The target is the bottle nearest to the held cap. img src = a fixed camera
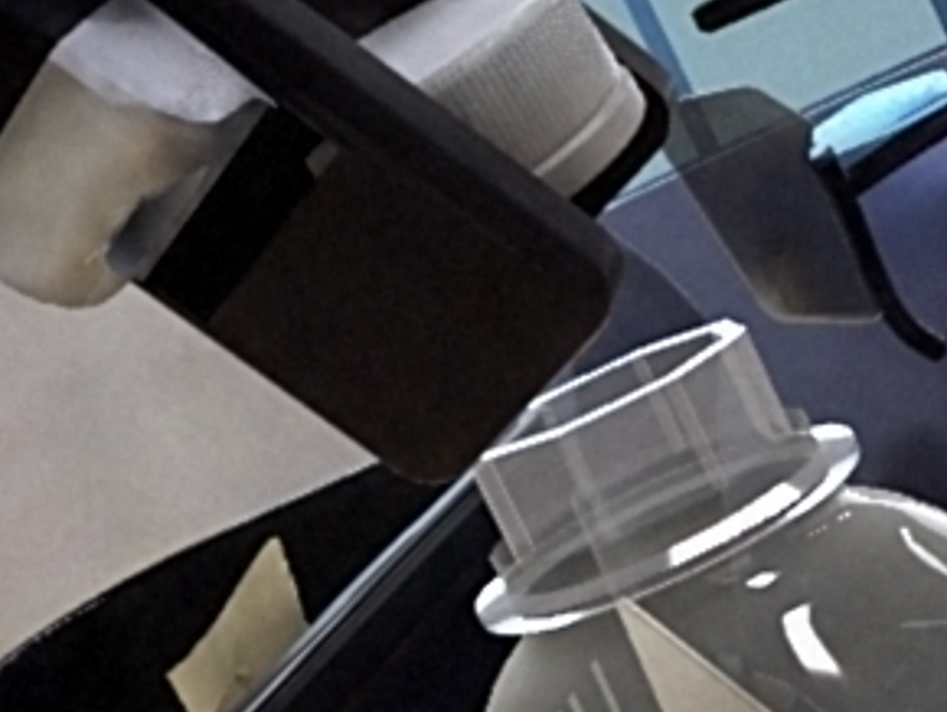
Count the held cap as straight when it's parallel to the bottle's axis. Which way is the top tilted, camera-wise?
Toward the camera.
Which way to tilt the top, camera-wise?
Away from the camera.
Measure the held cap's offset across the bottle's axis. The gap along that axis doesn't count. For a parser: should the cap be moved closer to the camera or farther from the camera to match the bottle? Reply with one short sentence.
It should be moved closer to the camera.
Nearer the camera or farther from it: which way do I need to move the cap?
Nearer the camera.
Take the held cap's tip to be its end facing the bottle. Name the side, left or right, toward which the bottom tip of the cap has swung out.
right
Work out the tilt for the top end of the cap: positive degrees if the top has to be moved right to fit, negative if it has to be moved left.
+5°
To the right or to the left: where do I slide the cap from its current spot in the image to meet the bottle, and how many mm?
To the right, 2.0 mm
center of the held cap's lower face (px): x=474, y=194
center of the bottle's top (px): x=600, y=389
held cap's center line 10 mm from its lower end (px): x=405, y=82
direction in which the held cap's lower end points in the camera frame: [0.49, 0.72, 0.50]
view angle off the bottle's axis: 82°
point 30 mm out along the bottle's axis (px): x=416, y=17
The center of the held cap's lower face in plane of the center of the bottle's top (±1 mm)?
no
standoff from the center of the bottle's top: 16.6 mm
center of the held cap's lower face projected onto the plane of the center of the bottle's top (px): x=572, y=393
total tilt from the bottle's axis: 16°
